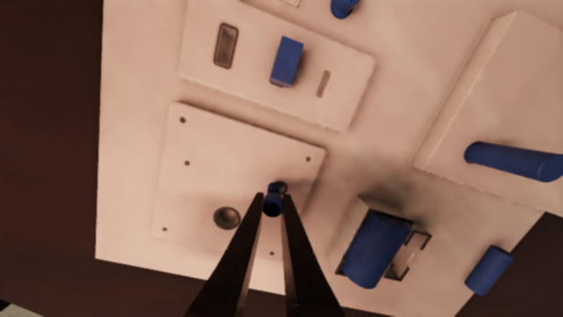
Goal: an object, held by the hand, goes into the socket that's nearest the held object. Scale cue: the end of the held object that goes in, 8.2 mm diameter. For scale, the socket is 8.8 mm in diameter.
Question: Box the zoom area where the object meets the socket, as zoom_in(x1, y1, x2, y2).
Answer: zoom_in(220, 140, 320, 240)
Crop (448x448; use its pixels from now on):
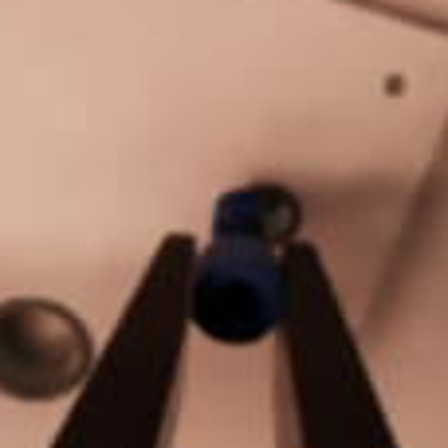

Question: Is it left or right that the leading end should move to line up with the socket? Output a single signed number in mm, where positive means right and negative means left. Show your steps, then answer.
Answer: Leading end at (237, 211), socket at (265, 217)
Gap along the axis ≈ 2.7 mm
Pushed straight in, it lands at (237, 204)
Its miss has a component of 26.8 px left
Scale that way ≈ 5.83 px/mm
Offset = 26.8 / 5.83 = 4.6 mm
Final answer: 4.6

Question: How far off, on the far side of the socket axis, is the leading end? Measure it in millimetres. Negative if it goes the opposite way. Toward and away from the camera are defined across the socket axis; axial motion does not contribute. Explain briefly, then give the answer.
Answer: Leading end at (237, 211), socket at (265, 217)
Gap along the axis ≈ 2.7 mm
Pushed straight in, it lands at (237, 204)
Its miss has a component of 14.0 px towards the camera
Scale that way ≈ 5.29 px/mm
Offset = 14.0 / 5.29 = 2.6 mm
Final answer: -2.6
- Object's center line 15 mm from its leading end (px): (237, 256)
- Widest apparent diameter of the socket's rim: 51 px
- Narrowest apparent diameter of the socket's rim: 46 px
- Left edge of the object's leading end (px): (213, 212)
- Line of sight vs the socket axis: 27°
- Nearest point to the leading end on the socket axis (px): (265, 224)
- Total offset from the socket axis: 5.3 mm
